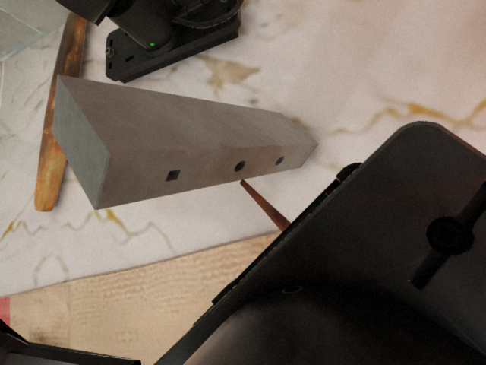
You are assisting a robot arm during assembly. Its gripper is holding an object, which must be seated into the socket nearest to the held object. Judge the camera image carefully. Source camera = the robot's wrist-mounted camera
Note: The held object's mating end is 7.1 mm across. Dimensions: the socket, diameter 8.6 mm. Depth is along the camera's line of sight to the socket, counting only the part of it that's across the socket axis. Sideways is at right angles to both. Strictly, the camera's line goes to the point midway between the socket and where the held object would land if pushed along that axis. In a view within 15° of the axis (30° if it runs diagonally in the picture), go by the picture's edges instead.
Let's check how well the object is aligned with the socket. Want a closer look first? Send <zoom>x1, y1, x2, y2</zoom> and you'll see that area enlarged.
<zoom>180, 120, 280, 220</zoom>
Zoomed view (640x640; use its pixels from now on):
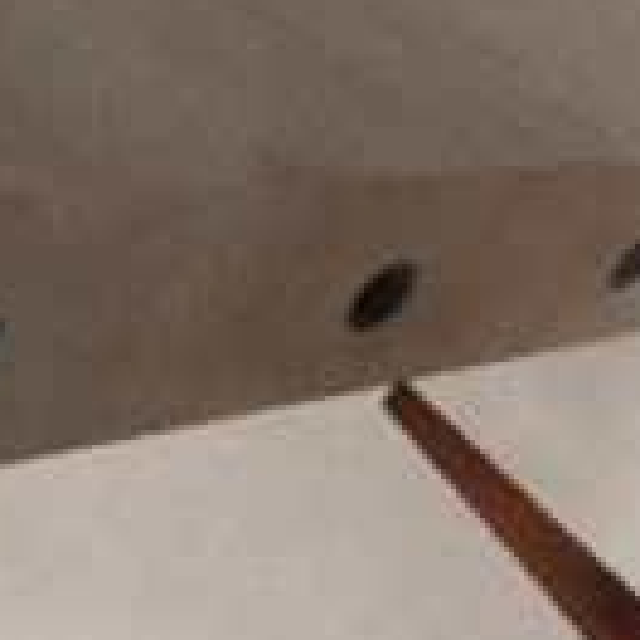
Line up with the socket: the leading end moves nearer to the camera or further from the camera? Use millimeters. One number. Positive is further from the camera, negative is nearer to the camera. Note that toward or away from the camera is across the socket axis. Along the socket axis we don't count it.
-4.4
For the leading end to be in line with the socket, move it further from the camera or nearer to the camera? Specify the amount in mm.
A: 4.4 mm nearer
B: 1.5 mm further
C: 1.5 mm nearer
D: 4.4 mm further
A
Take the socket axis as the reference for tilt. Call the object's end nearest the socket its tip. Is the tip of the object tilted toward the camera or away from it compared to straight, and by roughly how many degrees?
Toward the camera, 10°
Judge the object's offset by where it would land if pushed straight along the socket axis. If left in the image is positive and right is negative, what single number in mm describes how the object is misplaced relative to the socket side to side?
+5.4 mm
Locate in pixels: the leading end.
(390, 389)
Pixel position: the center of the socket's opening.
(383, 297)
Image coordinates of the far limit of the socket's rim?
(396, 312)
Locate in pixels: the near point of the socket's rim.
(369, 281)
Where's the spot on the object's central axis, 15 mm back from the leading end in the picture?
(500, 504)
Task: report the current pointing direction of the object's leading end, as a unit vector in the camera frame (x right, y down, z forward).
[-0.68, -0.70, 0.22]
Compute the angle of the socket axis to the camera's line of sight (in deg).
64
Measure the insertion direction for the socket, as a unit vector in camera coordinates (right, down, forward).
[-0.63, -0.68, 0.38]
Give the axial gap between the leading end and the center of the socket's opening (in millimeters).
5.3
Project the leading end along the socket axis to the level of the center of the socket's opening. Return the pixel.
(354, 351)
